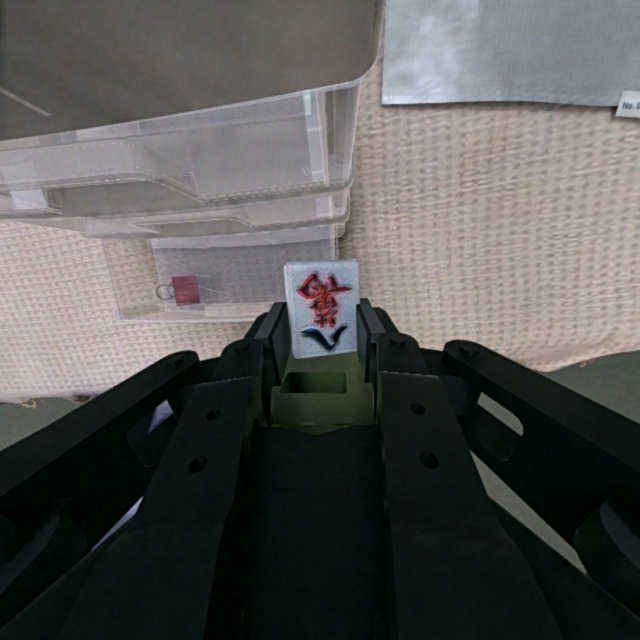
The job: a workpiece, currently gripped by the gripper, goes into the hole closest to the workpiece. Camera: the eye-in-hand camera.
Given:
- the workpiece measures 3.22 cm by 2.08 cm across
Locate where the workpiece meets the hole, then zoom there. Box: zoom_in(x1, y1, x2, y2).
zoom_in(160, 220, 390, 450)
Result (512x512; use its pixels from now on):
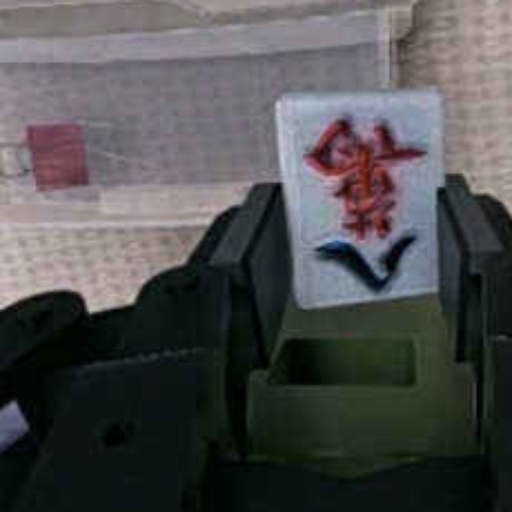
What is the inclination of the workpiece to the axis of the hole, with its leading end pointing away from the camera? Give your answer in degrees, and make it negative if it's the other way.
-1
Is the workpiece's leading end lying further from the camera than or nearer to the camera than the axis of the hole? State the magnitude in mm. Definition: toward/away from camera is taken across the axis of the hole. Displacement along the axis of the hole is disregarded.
0.1 mm further
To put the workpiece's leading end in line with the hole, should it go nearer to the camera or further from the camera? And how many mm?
0.1 mm nearer
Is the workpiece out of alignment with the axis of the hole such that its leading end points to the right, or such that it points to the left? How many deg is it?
1° right
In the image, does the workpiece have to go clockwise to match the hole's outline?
Yes.
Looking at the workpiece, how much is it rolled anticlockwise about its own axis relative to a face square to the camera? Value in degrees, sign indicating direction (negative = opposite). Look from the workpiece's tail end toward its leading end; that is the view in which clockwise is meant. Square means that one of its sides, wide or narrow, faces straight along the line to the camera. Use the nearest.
12
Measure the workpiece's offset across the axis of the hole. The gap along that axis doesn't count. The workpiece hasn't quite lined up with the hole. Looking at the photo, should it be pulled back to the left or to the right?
It should be pulled back to the left.
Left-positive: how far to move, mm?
5.4 mm
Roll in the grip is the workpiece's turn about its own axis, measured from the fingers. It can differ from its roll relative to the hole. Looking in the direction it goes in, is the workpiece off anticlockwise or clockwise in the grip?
anticlockwise
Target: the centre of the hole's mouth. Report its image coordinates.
[344, 360]
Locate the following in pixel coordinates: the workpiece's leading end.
[364, 287]
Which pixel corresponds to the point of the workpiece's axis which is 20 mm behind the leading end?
[360, 199]
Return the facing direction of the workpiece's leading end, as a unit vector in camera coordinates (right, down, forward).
[0.05, 0.98, 0.20]
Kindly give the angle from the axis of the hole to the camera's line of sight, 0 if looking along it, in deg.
61
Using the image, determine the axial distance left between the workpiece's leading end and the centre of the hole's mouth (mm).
17.8
